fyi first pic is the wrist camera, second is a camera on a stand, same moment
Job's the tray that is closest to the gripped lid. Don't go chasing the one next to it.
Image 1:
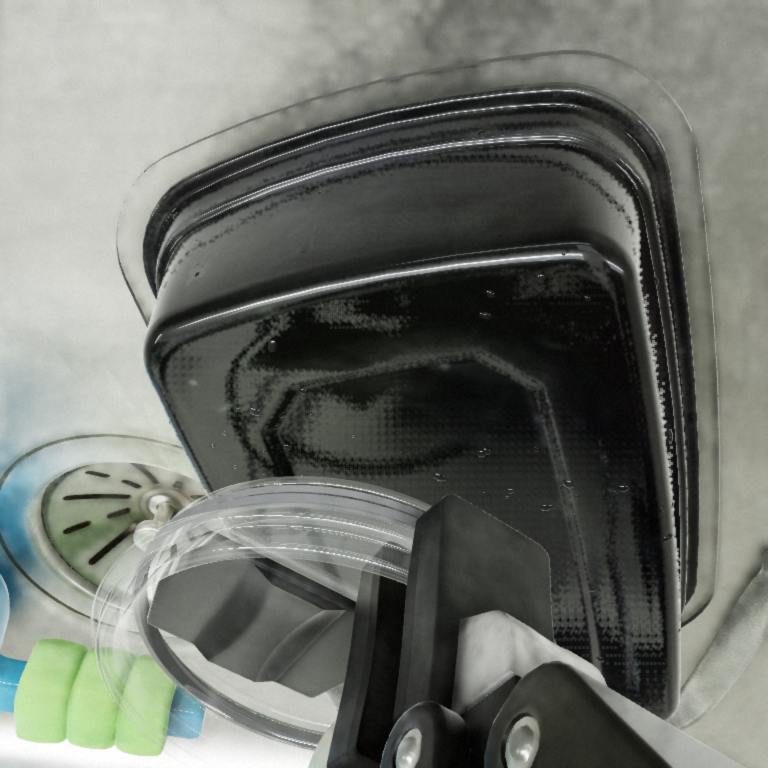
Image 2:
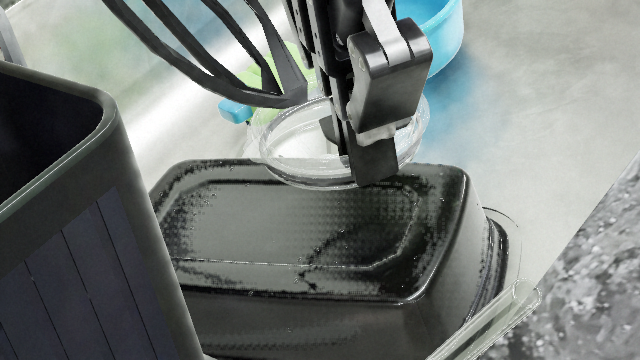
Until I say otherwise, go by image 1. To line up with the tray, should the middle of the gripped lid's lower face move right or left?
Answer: right
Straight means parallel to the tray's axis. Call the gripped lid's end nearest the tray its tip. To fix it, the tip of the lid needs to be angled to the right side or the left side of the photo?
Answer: It needs to be angled to the left side.
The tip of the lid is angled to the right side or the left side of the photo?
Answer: It is angled to the right side.
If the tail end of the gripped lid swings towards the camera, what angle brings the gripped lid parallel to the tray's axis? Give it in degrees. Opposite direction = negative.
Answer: -1
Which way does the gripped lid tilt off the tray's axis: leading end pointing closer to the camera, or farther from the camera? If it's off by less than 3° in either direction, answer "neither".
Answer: neither
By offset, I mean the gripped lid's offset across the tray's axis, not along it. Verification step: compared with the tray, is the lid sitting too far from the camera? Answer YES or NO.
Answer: NO
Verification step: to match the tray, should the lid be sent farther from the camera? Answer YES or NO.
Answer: YES
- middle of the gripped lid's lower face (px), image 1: (336, 620)
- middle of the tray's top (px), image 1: (456, 572)
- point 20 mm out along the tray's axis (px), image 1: (456, 638)
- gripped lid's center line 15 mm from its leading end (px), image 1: (322, 686)
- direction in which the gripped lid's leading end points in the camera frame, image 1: [0.14, -0.58, 0.80]
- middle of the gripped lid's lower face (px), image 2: (341, 144)
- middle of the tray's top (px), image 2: (282, 220)
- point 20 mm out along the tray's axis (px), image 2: (273, 190)
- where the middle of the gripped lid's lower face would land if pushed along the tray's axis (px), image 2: (356, 202)
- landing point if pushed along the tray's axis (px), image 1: (355, 489)
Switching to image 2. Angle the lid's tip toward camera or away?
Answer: away
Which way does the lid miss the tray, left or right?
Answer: right
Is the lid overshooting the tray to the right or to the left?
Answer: right
